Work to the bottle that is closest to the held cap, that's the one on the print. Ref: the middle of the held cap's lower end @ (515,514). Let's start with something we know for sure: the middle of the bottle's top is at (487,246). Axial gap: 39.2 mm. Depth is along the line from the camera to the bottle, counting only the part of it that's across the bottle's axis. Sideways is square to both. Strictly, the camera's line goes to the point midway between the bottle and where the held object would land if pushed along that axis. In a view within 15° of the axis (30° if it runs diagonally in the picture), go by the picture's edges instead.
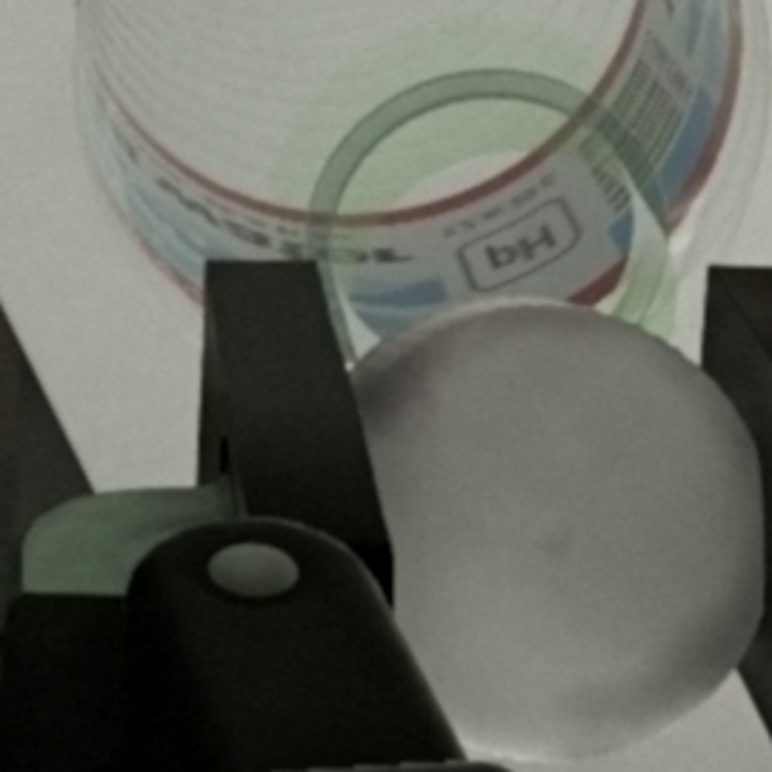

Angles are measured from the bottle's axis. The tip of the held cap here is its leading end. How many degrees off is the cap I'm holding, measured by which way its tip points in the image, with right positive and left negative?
-9°
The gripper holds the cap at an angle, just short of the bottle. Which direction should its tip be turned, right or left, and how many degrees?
Right, 9 degrees
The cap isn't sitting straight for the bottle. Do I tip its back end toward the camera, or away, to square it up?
Away
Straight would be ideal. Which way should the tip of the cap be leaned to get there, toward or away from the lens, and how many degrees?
Toward the lens, 21°
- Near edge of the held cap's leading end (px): (424,313)
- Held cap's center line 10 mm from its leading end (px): (547,531)
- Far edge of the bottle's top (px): (545,400)
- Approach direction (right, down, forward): [0.02, -0.29, 0.96]
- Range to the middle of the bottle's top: 20.3 cm
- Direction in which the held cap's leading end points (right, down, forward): [0.00, 0.11, 0.99]
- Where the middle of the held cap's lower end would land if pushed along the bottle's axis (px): (427,264)
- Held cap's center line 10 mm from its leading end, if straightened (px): (544,598)
